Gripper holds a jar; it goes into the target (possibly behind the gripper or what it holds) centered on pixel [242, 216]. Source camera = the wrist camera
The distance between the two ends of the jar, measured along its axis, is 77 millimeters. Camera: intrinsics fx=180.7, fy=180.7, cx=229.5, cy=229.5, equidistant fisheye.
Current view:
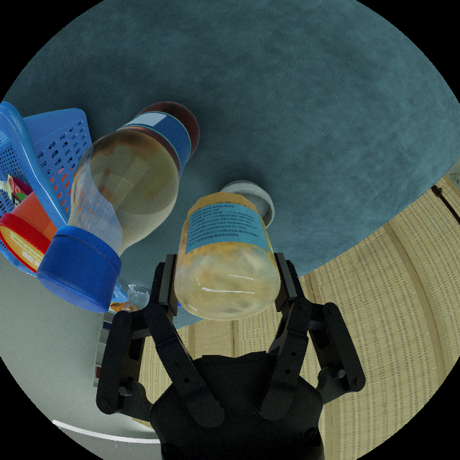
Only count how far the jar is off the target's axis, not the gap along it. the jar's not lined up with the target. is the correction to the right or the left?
to the right

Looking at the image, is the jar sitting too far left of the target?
Yes

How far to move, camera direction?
25 mm away from the camera.

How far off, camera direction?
25 mm too close to the camera.

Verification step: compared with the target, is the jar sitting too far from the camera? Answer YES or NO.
NO

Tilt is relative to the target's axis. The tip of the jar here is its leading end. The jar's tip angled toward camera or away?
away

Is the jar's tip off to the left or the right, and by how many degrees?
The left, 4°
